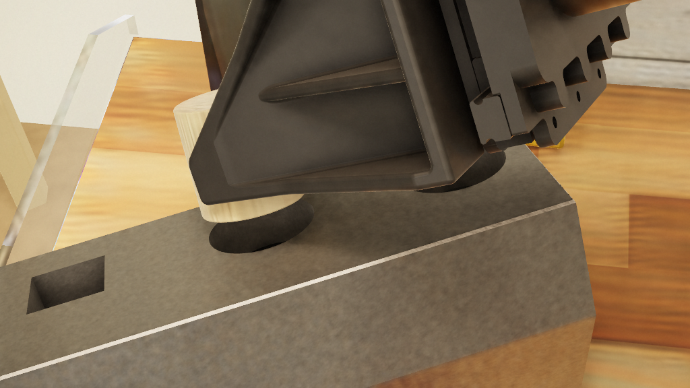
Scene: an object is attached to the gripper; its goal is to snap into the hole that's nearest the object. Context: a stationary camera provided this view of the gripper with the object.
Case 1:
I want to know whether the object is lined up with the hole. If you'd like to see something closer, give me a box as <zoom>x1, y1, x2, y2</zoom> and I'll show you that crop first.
<zoom>140, 140, 330, 330</zoom>
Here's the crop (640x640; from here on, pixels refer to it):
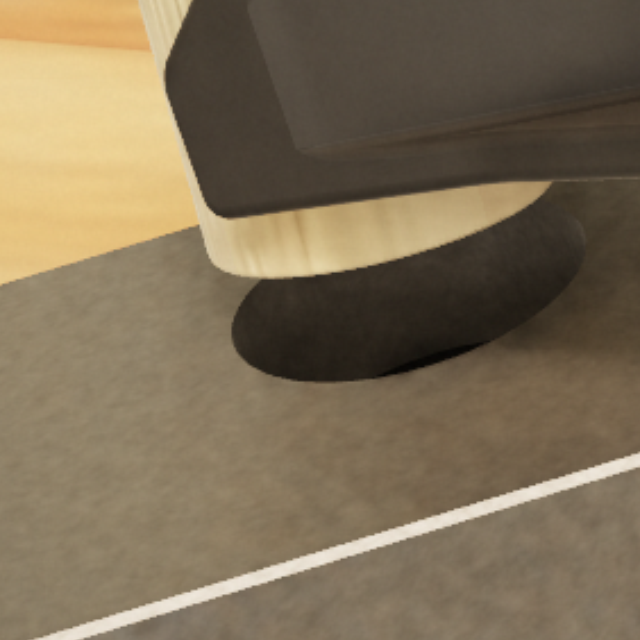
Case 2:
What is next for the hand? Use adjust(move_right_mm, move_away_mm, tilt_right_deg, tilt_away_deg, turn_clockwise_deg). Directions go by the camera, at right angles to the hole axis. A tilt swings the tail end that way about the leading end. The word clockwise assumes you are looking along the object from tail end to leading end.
adjust(0.2, -1.9, -3, -10, 0)
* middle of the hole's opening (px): (408,284)
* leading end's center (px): (384,215)
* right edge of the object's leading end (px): (557,169)
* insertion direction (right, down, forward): [0.24, 0.87, 0.43]
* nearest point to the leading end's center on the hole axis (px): (389,224)
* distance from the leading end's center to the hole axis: 0.0019 m
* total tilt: 10 degrees
